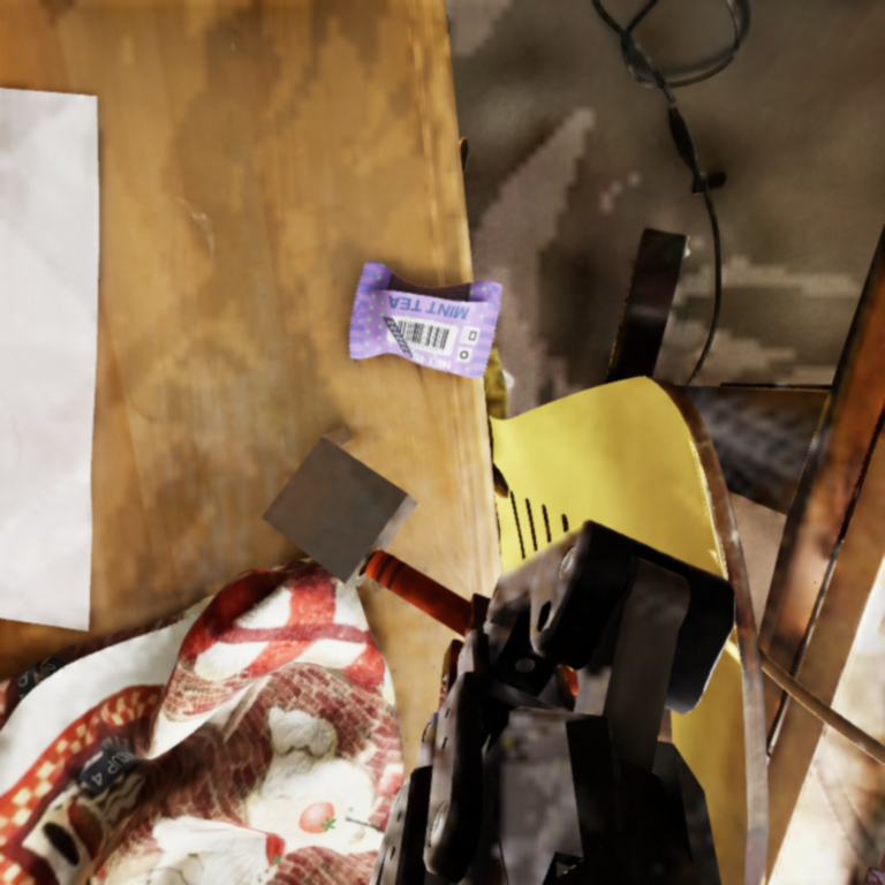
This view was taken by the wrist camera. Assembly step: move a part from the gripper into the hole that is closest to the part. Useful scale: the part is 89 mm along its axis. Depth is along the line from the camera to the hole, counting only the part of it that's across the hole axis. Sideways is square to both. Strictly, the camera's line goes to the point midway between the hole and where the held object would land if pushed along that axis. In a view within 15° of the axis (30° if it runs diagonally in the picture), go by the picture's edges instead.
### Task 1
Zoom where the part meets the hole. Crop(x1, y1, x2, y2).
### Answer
crop(310, 490, 470, 650)
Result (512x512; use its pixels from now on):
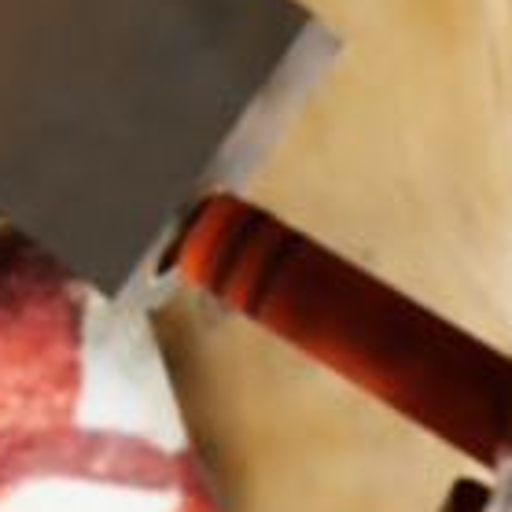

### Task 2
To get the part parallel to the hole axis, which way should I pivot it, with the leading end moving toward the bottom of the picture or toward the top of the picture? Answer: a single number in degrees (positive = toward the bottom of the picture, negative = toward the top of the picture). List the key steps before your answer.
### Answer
Leading end at [201, 229]
30 mm back along its center line: [405, 355]
If it were straight, that would be at [393, 375]
The difference has a component of 23.3 px toward the top of the picture
At about 8.85 px/mm, that's 23.3 / 8.85 = 2.6 mm
Its tail end leans asin(2.6 / 30) = 5° that way, so its leading end points toward the bottom of the picture
Final answer: -5

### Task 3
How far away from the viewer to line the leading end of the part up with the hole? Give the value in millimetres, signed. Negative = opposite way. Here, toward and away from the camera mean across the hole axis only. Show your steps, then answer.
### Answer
Leading end at [201, 229], hole at [186, 235]
Gap along the axis ≈ 2.9 mm
Pushed straight in, it lands at [183, 215]
Its miss has a component of 14.4 px toward the viewer
Scale that way ≈ 2.73 px/mm
Offset = 14.4 / 2.73 = 5.3 mm
Final answer: 5.3
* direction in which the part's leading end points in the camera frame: [-0.85, -0.41, 0.34]
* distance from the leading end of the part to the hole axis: 5.5 mm
